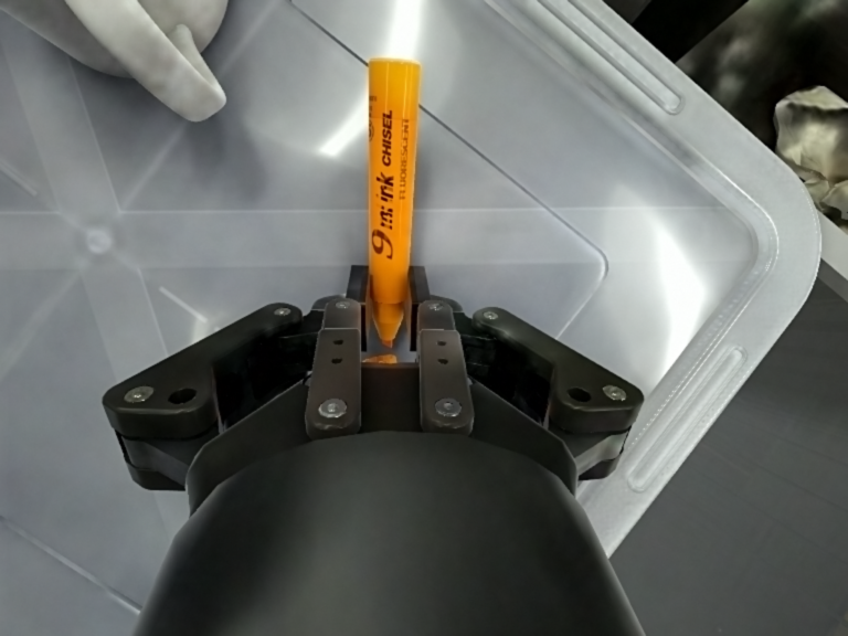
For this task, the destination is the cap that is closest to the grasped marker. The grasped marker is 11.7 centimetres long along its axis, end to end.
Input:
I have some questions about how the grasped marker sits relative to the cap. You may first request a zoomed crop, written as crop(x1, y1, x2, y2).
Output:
crop(350, 270, 470, 390)
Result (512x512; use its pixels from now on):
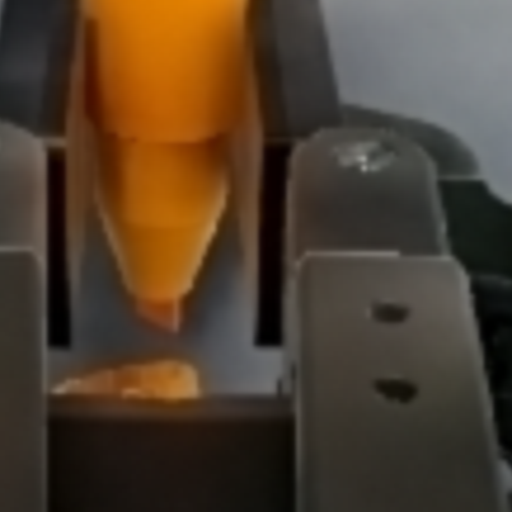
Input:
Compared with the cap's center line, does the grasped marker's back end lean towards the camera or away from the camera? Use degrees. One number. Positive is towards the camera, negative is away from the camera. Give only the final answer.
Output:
22
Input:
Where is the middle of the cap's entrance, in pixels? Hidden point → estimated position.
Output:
[122, 380]
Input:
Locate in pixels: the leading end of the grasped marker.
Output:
[162, 327]
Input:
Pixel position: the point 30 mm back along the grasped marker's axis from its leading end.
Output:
[169, 76]
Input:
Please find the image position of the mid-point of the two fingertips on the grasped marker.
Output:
[162, 70]
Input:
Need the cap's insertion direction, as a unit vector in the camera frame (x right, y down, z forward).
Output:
[0.16, 0.98, 0.10]
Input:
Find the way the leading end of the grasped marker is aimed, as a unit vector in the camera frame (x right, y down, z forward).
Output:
[-0.06, 0.89, 0.44]
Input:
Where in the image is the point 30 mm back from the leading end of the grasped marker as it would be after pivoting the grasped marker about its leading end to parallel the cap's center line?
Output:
[116, 58]
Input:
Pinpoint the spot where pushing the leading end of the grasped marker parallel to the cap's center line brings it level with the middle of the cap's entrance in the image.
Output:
[169, 370]
